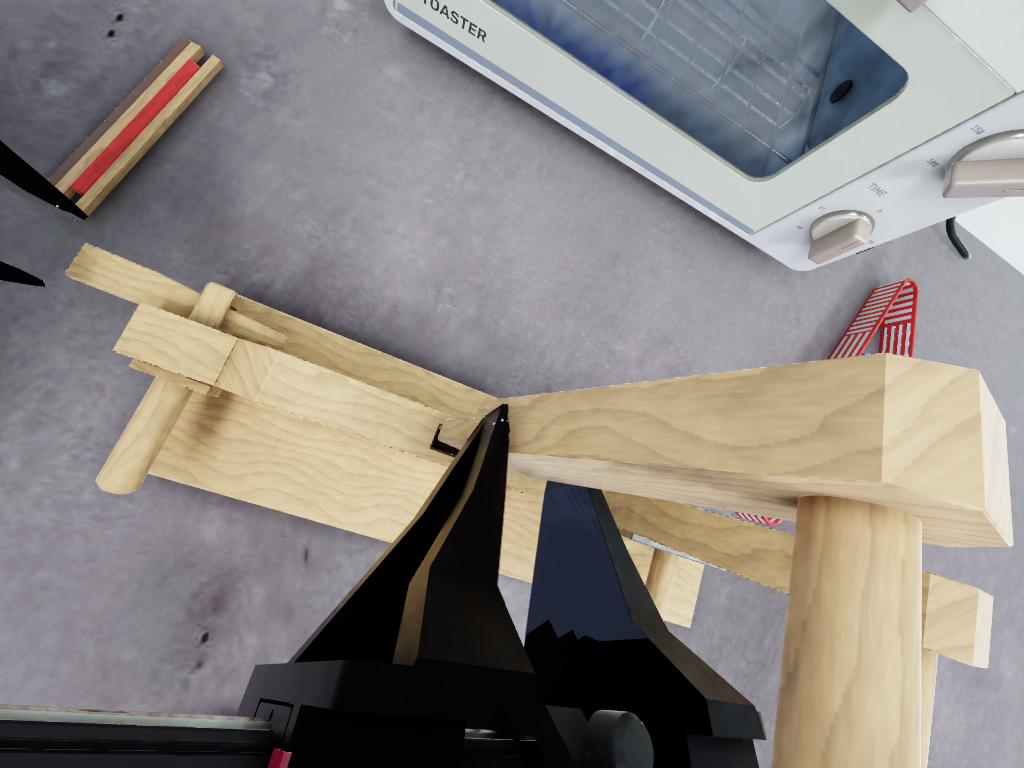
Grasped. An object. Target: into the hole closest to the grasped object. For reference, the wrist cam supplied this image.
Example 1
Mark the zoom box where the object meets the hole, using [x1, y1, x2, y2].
[400, 320, 600, 520]
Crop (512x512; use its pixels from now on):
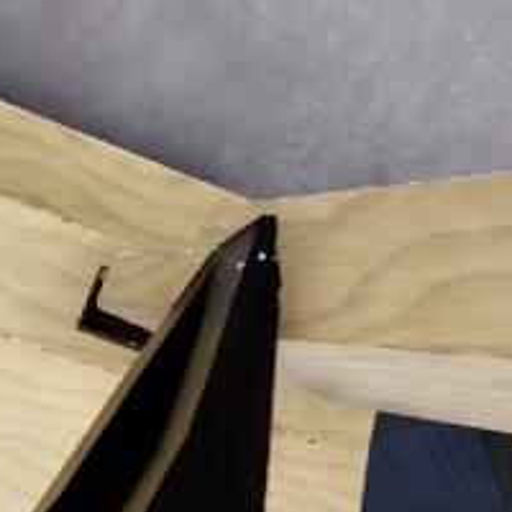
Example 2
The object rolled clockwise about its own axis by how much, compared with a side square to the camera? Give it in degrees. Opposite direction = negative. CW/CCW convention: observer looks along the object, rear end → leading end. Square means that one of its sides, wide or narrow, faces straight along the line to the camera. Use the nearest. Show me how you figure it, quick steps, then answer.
Across its leading end, its midline runs from (147,330) to (168,275)
Square to the camera, that would run from (156,332) to (159,273)
So it's rolled about 20° clockwise
Answer: 20
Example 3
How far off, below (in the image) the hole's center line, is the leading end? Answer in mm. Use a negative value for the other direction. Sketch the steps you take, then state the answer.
Leading end at (157,302), hole at (152,319)
Gap along the axis ≈ 5.8 mm
Pushed straight in, it lands at (151,302)
Its miss has a component of 17.5 px toward the top of the picture
Scale that way ≈ 5.72 px/mm
Offset = 17.5 / 5.72 = 3.1 mm
Answer: -3.1
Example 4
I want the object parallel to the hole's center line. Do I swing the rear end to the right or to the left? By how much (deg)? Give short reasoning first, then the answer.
Leading end at (157,302)
50 mm back along its center line: (328,309)
If it were straight, that would be at (229,312)
The difference has a component of 103.6 px to the right
At about 7.45 px/mm, that's 103.6 / 7.45 = 13.9 mm
Its rear end leans asin(13.9 / 50) = 16° that way, so its leading end points to the left
Answer: left, 16°
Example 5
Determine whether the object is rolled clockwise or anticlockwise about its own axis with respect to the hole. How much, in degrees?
clockwise, 3°
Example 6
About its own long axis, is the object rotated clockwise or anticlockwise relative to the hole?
clockwise
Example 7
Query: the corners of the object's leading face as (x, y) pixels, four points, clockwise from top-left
(114,250), (219,299), (199,353), (91,306)
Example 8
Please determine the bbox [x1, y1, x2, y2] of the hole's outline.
[78, 266, 223, 371]
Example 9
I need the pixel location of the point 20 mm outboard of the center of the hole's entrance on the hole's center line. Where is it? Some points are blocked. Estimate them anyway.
(174,324)
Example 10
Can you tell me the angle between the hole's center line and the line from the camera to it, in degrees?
10°
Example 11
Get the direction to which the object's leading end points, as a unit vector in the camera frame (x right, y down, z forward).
[-0.55, 0.09, 0.83]
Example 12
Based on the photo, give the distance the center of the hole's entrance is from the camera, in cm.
18.6 cm
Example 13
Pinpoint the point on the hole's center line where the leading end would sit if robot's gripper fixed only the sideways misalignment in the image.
(158,320)
